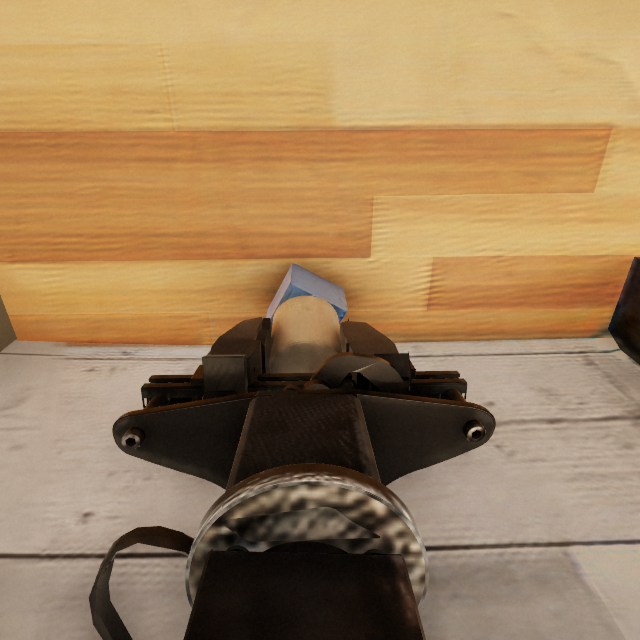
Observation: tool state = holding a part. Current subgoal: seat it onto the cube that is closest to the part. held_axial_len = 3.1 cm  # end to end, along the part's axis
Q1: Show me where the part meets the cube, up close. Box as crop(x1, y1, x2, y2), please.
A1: crop(220, 240, 400, 420)
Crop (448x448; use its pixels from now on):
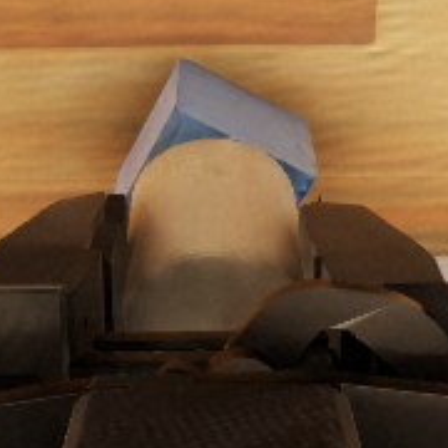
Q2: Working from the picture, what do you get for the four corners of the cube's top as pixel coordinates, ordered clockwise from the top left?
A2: [177, 109], [319, 178], [244, 297], [107, 235]
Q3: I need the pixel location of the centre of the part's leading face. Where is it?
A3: [213, 201]
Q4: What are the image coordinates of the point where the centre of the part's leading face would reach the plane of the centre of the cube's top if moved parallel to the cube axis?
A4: [213, 184]
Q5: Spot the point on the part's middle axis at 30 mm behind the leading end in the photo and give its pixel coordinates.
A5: [214, 321]
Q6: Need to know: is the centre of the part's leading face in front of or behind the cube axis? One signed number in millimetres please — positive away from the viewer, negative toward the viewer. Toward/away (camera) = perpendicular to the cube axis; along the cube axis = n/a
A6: -4.8
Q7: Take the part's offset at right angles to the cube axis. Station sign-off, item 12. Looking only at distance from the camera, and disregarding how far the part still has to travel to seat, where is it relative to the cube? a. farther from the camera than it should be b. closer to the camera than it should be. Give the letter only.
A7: b
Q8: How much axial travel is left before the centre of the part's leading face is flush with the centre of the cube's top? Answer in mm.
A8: 7.1 mm
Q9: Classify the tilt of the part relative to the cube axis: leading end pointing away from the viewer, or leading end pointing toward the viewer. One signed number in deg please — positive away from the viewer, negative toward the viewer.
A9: -11
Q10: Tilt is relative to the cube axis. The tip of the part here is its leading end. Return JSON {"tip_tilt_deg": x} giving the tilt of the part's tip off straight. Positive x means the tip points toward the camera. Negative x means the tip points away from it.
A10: {"tip_tilt_deg": 11}
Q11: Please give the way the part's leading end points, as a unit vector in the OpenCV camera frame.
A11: [-0.03, -0.61, 0.79]
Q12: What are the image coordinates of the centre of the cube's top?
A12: [212, 207]
